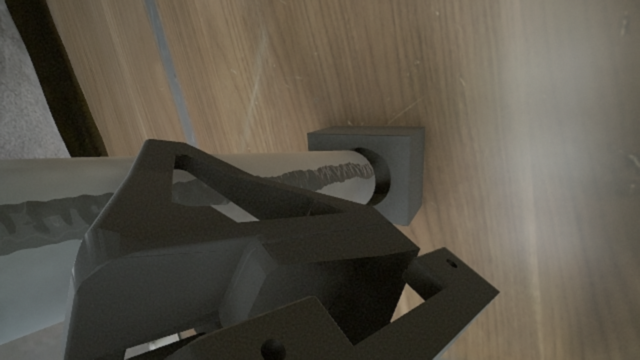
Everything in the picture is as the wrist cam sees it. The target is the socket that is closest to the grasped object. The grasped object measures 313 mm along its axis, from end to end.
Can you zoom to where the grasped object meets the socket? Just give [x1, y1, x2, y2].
[180, 50, 460, 330]
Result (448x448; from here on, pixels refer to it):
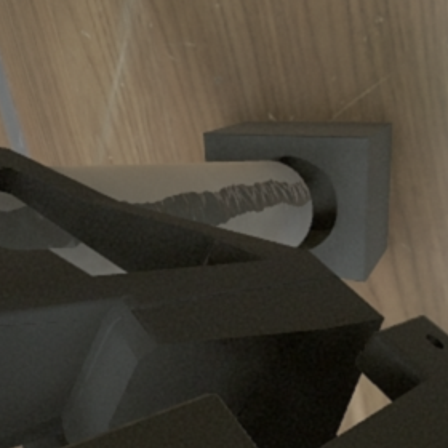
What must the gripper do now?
Tilt the grasped object's tail end 4° to the right and 10° toward the bottom of the picture, pivoting on its leading end. Move the grasped object 0.8 cm to the right and 0.2 cm toward the top of the picture. Then slide it straight in.
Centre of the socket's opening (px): (288, 205)
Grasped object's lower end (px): (268, 208)
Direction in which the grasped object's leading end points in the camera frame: [0.55, -0.09, 0.83]
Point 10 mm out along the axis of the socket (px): (279, 211)
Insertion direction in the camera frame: [0.50, -0.28, 0.82]
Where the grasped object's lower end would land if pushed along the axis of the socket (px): (272, 206)
